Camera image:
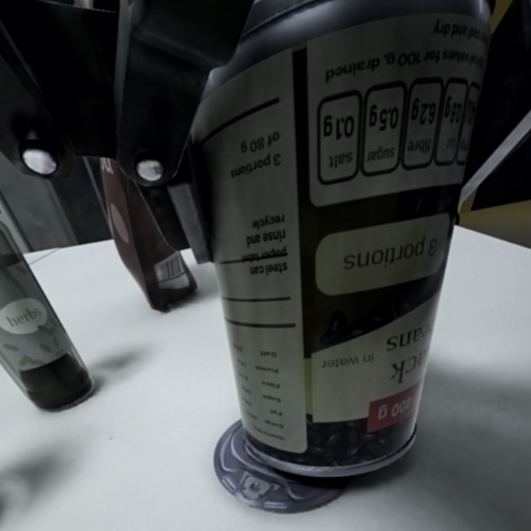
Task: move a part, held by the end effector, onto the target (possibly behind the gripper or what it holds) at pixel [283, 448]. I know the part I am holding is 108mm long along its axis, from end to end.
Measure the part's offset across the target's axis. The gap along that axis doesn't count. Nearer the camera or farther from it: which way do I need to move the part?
Nearer the camera.
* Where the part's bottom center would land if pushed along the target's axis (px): (322, 436)
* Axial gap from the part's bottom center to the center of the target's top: 7.8 mm
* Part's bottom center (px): (323, 424)
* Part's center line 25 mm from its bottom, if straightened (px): (325, 376)
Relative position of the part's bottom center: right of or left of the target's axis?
Right
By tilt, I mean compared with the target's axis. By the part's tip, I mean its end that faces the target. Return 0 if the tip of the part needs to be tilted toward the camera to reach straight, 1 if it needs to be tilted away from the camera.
1
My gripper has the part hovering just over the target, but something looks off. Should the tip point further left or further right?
Further left.
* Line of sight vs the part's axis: 59 degrees
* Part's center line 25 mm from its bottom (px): (322, 372)
